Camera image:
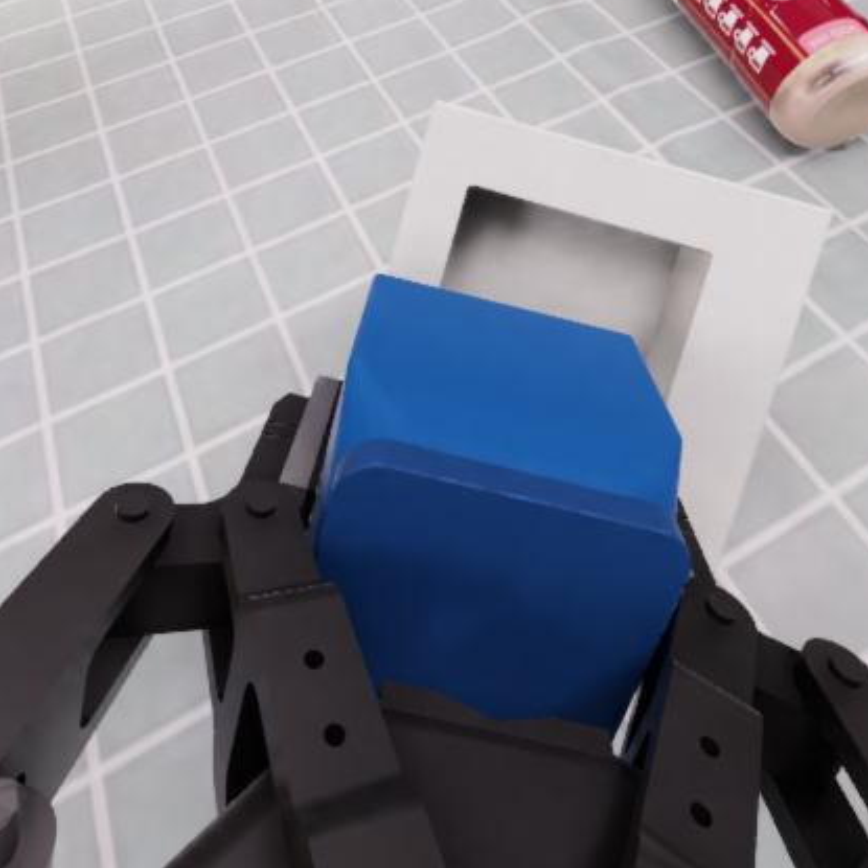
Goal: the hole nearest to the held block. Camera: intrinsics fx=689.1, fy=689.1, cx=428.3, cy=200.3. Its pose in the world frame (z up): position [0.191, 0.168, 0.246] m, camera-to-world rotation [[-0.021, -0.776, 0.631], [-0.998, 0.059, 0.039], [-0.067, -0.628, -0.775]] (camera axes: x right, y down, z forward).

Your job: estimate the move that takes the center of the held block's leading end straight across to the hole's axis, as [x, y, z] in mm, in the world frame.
[10.9, -22.9, 10.1]
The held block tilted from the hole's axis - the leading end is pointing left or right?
Right
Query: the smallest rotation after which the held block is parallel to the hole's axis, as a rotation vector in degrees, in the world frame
[1, 14, 1]
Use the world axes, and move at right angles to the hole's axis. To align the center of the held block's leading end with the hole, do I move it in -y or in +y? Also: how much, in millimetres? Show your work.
Move right ≈ 25.5 mm, along [0.16, -0.98, 0.14]
Move away from the camera ≈ -9.7 mm, along [-0.72, -0.21, -0.66]
y: 25.5 × -0.98 + -9.7 × -0.21 = -23.0 mm
Answer: 23.0 mm -y
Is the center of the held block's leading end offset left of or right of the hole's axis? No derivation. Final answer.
Left
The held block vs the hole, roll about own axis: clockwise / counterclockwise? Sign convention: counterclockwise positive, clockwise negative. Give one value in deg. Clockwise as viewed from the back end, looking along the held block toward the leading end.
1
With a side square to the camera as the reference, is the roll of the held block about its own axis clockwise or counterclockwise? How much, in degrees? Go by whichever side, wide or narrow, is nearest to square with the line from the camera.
16° clockwise
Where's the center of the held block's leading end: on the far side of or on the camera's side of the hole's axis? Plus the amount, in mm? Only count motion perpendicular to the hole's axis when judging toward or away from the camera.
9.7 mm to the far side
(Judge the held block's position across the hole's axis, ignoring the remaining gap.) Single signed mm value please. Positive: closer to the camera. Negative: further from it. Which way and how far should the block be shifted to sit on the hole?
9.7
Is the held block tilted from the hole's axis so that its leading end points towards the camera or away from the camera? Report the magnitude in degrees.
13° towards
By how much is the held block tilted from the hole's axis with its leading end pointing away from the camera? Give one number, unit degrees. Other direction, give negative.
-13
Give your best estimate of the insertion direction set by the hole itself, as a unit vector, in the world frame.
[0.68, 0.00, -0.74]
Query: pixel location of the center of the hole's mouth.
[555, 338]
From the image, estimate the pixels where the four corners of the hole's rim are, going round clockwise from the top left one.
[468, 183], [714, 252], [639, 490], [400, 421]
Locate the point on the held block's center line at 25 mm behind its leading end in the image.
[472, 486]
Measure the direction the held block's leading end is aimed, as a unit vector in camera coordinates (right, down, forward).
[0.04, -0.30, 0.95]
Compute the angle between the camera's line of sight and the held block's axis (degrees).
34
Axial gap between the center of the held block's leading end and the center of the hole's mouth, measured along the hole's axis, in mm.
11.3 mm
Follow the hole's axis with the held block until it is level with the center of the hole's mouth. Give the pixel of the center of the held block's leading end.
[469, 399]
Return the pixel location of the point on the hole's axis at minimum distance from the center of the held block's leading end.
[561, 350]
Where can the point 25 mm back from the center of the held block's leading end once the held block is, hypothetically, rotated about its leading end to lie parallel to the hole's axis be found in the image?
[473, 460]
